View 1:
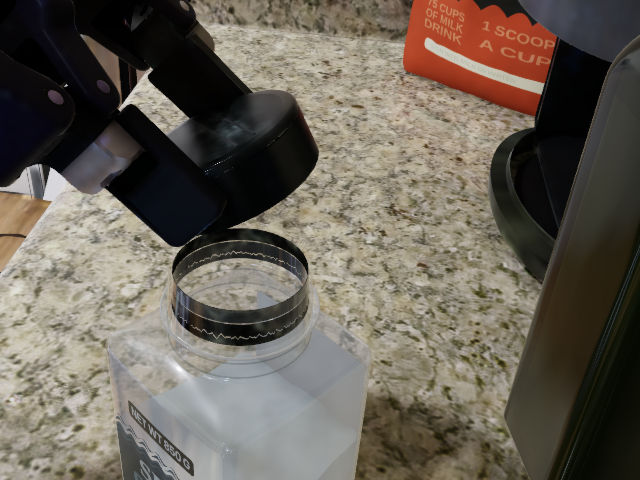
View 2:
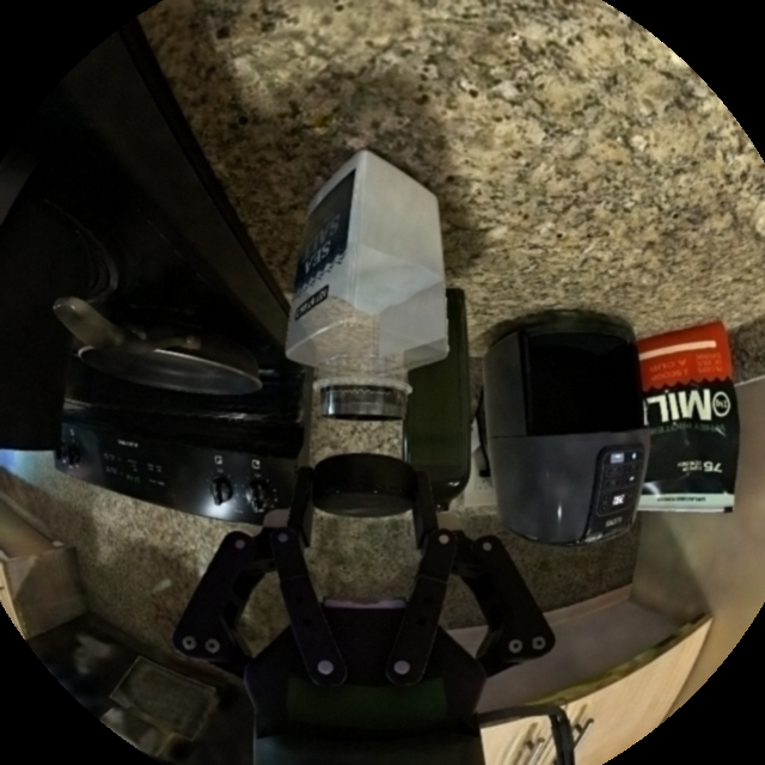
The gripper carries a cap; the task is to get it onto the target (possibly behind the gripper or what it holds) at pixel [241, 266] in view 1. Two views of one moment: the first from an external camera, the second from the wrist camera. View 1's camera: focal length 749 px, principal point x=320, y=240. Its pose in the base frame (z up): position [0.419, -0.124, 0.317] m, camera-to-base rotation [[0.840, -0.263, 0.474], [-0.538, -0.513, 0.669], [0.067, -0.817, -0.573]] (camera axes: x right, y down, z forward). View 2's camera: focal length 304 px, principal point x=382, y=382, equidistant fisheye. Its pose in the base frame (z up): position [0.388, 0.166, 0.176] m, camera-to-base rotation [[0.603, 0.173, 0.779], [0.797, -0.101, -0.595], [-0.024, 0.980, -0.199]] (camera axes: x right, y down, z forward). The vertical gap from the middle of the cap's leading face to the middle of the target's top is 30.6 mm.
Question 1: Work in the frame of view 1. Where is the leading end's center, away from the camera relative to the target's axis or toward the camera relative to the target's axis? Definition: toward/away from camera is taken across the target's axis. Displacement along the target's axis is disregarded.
Away
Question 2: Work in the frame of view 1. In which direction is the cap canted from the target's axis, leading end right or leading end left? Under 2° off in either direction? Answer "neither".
Right
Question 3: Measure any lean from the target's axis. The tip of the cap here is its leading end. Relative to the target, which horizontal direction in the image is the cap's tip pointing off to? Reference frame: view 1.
Right
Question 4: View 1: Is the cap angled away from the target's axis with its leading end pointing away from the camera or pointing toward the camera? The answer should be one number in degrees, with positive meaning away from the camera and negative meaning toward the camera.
-7
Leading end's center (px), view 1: x=240, y=185
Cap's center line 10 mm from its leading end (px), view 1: x=226, y=158
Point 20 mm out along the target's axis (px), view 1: x=241, y=216
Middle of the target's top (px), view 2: x=361, y=417
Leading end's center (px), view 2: x=363, y=473
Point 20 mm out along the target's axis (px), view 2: x=360, y=454
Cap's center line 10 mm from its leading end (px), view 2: x=363, y=490
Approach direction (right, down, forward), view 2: [0.02, -0.98, 0.20]
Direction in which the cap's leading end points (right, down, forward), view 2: [-0.01, -0.79, 0.62]
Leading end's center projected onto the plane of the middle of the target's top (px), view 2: x=365, y=417
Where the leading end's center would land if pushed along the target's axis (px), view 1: x=239, y=262
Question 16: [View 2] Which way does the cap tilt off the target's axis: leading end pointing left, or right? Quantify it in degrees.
0°
